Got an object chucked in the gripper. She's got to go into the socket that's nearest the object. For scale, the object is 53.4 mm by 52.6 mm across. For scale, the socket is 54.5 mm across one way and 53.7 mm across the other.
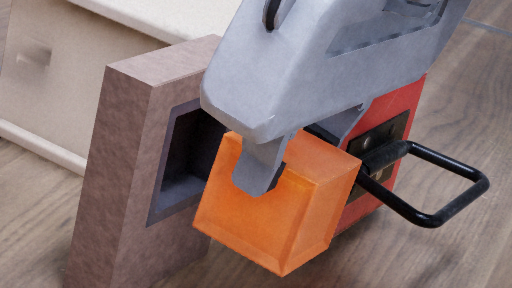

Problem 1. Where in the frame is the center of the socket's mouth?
(195, 153)
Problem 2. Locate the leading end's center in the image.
(232, 168)
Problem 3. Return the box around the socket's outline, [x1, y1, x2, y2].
[154, 94, 234, 213]
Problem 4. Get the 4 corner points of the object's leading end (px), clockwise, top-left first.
(223, 132), (273, 113), (241, 201), (190, 226)
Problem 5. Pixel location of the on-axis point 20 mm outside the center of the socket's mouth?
(227, 168)
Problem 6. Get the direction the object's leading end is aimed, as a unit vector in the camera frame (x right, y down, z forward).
[-0.83, -0.44, 0.34]
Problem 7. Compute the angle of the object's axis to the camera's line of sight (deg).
70
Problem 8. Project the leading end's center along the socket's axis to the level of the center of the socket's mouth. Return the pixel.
(195, 151)
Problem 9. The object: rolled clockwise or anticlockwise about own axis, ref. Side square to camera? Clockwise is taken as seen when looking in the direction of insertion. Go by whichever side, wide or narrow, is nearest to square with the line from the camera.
anticlockwise
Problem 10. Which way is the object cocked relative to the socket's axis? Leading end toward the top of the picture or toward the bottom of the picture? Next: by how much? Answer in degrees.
3° up
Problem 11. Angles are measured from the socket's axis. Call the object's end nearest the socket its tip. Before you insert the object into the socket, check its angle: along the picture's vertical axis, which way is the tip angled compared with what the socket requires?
Up
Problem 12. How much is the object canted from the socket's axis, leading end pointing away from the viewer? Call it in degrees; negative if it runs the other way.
-4
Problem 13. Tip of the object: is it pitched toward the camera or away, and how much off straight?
Toward, 4°
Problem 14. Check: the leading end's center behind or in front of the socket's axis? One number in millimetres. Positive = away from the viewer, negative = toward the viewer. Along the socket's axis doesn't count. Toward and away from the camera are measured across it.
-0.7
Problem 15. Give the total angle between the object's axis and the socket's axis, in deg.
5
